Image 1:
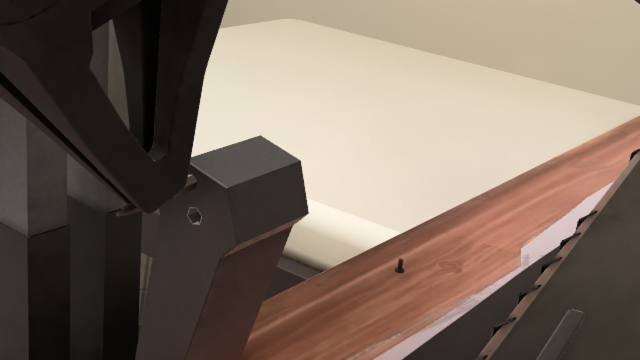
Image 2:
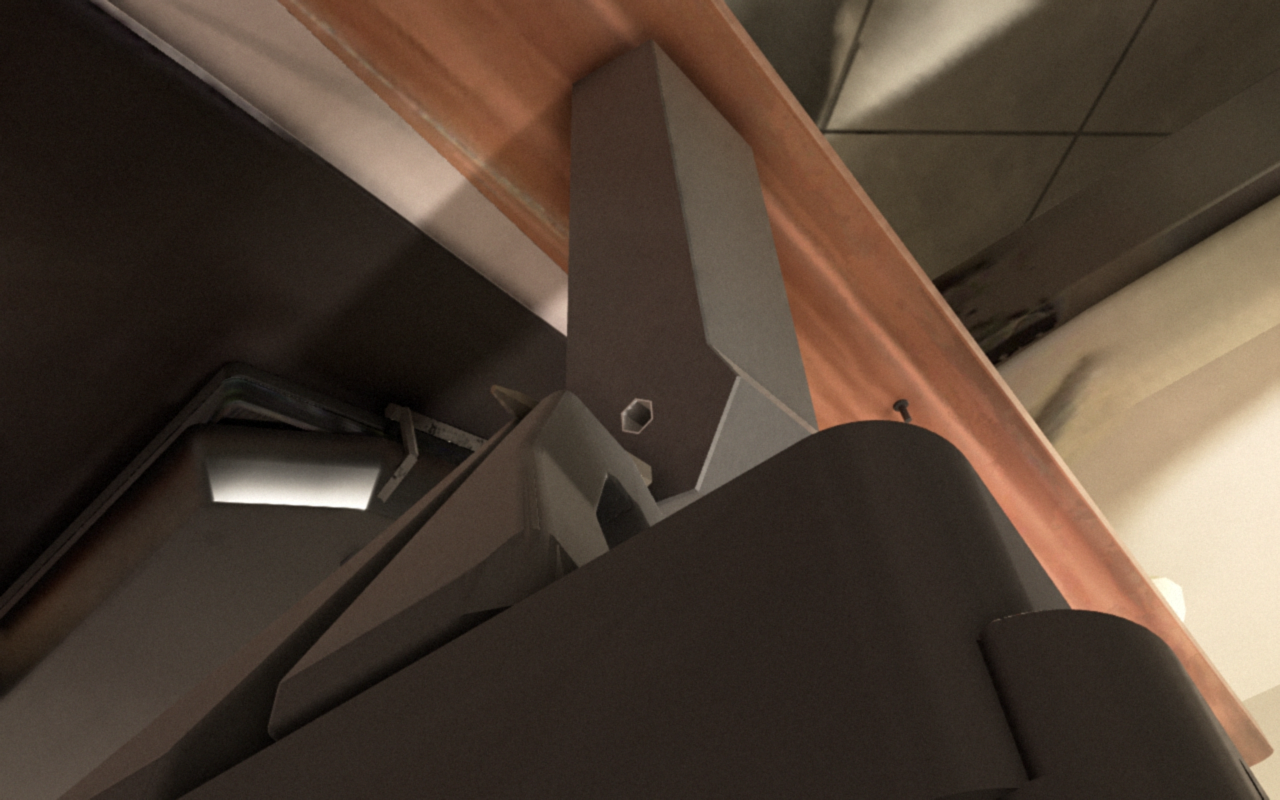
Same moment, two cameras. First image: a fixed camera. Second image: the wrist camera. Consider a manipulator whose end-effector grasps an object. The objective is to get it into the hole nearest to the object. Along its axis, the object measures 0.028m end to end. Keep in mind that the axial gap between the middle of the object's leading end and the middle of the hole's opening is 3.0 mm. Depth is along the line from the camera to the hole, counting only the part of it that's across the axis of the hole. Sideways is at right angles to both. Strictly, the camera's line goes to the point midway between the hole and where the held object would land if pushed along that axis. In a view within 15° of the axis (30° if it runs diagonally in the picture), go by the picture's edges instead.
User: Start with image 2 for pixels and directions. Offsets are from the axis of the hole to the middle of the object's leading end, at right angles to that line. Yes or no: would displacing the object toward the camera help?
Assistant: No

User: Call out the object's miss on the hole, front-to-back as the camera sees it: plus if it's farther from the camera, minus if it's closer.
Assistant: -9.3 mm

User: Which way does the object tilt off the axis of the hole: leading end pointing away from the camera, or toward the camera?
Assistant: Toward
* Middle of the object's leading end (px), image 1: [191, 181]
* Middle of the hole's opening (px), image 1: [194, 215]
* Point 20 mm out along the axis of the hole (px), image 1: [142, 236]
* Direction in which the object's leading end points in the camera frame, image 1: [0.56, -0.30, 0.77]
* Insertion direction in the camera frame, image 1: [0.58, -0.24, 0.78]
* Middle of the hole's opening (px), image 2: [636, 416]
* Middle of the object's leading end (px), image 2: [639, 479]
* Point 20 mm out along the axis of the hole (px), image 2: [547, 355]
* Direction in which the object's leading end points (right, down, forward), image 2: [0.60, 0.42, 0.68]
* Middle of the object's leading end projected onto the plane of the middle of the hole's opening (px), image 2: [652, 486]
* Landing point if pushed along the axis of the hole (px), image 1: [199, 178]

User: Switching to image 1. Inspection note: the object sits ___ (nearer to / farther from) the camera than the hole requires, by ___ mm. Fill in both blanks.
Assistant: Nearer to, 7.0 mm

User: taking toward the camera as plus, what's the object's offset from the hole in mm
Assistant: +7.0 mm

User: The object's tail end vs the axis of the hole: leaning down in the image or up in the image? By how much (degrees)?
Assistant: 4° down
